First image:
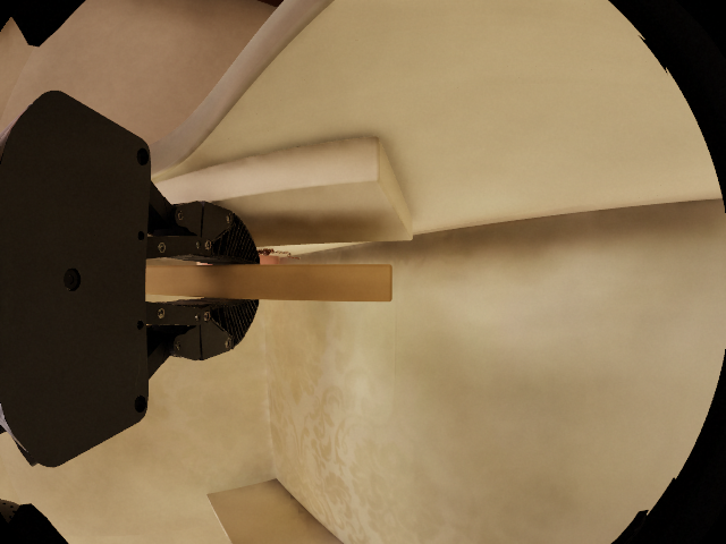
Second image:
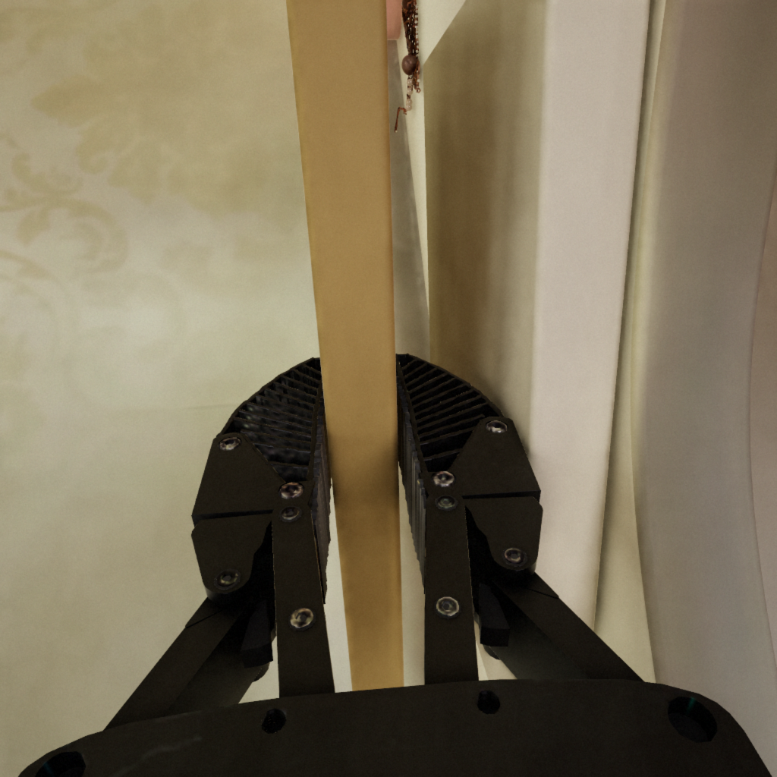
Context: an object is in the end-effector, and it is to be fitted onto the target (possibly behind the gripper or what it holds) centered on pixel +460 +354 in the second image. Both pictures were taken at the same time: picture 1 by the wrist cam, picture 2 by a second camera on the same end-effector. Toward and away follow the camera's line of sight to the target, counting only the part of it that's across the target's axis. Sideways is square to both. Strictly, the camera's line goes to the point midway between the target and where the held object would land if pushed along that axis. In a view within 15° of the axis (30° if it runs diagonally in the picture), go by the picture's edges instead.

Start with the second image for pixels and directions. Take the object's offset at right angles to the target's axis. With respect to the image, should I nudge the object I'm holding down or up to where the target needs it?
down

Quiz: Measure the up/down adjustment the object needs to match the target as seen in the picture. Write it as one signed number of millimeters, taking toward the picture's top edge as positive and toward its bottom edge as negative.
-10 mm

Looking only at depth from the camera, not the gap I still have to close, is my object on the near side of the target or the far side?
It's on the far side.
